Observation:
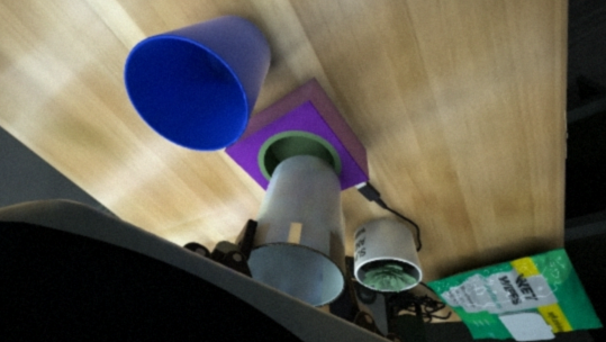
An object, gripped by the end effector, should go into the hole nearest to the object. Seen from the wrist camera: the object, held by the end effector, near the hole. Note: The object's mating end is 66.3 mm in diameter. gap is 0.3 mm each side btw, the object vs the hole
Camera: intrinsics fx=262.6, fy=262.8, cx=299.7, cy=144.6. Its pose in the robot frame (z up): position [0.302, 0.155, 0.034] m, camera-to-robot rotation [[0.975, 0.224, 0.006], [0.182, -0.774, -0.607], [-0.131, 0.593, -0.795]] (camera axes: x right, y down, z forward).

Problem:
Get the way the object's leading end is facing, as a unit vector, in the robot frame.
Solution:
[0.01, -0.09, -1.00]
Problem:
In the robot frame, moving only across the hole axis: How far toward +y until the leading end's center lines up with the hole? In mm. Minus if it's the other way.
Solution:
14.8
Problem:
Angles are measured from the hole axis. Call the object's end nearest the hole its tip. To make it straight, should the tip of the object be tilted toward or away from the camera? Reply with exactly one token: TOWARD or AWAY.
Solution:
TOWARD
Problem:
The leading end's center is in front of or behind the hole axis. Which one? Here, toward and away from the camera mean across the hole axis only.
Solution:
behind
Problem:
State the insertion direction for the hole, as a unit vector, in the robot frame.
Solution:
[0.00, 0.00, -1.00]
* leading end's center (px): (306, 181)
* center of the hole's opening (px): (298, 165)
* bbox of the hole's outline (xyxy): [263, 136, 335, 190]
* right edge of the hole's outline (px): (334, 172)
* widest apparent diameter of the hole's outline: 72 px
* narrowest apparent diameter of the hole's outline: 54 px
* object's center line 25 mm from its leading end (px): (303, 199)
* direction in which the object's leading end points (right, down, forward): [0.12, -0.52, 0.85]
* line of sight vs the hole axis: 42 degrees
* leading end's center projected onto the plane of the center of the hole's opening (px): (306, 179)
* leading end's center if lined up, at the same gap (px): (298, 167)
